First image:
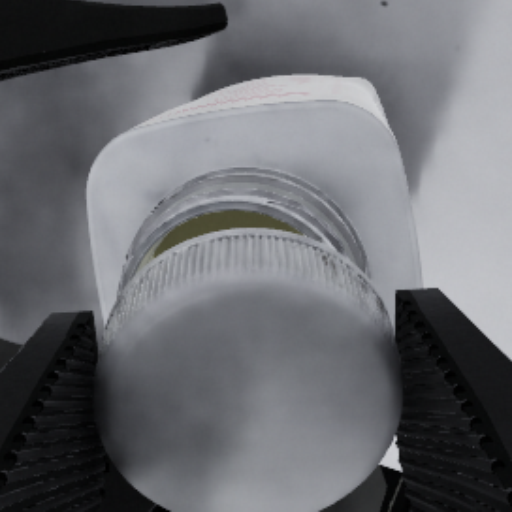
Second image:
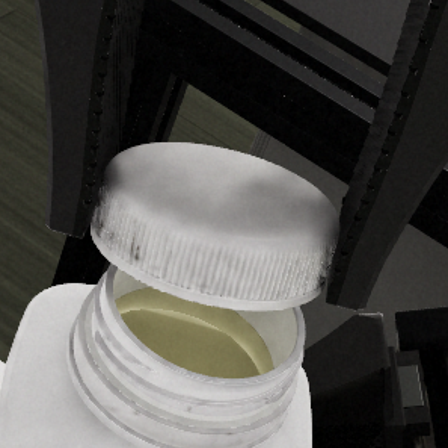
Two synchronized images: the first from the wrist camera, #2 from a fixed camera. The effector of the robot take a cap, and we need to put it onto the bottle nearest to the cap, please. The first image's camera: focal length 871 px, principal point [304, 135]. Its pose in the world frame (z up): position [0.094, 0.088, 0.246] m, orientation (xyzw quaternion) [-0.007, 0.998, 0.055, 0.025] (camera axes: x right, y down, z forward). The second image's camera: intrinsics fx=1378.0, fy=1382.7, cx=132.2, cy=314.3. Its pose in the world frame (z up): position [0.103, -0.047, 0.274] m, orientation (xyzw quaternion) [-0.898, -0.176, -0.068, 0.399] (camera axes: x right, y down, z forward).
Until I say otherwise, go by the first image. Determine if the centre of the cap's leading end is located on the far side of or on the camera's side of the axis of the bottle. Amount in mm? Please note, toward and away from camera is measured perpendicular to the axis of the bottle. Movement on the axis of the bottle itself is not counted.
Far side, 1.2 mm
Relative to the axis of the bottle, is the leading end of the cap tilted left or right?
Left
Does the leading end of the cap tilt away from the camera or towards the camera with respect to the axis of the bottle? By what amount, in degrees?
Towards, 12°
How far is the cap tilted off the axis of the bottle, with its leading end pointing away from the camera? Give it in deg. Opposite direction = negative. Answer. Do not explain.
-12
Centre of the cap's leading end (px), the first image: [249, 357]
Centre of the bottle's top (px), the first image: [235, 319]
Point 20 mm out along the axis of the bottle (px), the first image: [214, 371]
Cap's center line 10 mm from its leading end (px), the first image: [250, 404]
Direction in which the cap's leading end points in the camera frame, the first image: [-0.07, -0.36, 0.93]
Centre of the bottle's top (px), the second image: [206, 304]
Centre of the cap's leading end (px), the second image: [208, 251]
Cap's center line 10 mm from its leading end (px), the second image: [222, 196]
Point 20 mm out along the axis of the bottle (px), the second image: [244, 216]
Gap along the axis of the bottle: 8.9 mm
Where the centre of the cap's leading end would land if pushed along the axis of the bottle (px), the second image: [192, 289]
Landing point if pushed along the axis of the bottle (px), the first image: [256, 335]
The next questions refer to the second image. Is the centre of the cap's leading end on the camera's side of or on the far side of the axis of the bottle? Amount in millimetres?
Far side, 2.2 mm
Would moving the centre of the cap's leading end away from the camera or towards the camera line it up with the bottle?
Towards
